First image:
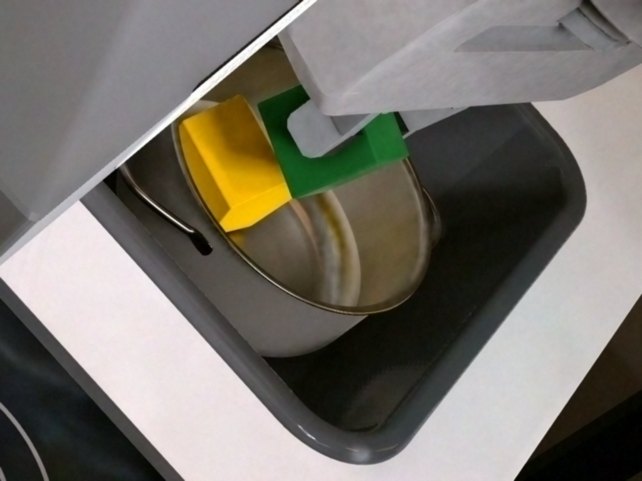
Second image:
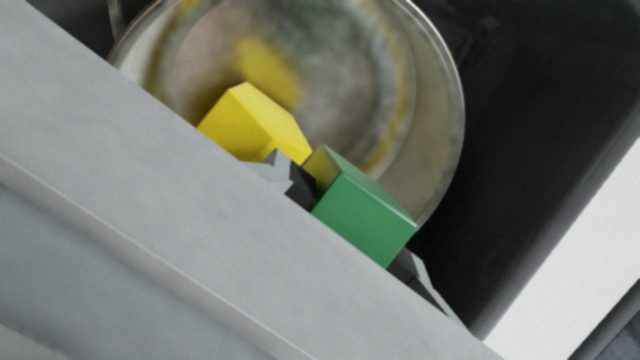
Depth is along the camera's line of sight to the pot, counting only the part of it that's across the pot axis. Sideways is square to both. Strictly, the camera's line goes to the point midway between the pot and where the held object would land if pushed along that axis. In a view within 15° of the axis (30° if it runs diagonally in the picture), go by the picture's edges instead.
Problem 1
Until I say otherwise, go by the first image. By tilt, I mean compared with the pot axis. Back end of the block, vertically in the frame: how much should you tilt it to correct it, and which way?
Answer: 15°, up
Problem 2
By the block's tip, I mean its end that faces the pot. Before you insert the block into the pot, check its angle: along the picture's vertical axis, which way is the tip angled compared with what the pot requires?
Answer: Up
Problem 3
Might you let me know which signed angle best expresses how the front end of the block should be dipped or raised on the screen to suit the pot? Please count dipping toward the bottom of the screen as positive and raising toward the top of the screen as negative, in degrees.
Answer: +15°
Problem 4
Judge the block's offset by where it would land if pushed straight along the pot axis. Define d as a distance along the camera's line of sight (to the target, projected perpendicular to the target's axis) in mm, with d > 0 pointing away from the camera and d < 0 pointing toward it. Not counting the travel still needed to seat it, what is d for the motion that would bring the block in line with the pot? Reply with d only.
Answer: 14
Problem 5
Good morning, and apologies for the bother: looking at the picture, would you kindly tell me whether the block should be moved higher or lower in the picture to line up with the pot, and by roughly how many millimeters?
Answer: Lower, by 10 mm
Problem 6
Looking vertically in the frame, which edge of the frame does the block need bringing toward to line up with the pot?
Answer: The bottom edge
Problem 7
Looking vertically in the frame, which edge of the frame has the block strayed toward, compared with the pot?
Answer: The top edge
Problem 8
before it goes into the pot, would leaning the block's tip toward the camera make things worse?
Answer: yes
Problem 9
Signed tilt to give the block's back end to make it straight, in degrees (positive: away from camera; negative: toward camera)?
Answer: -7°
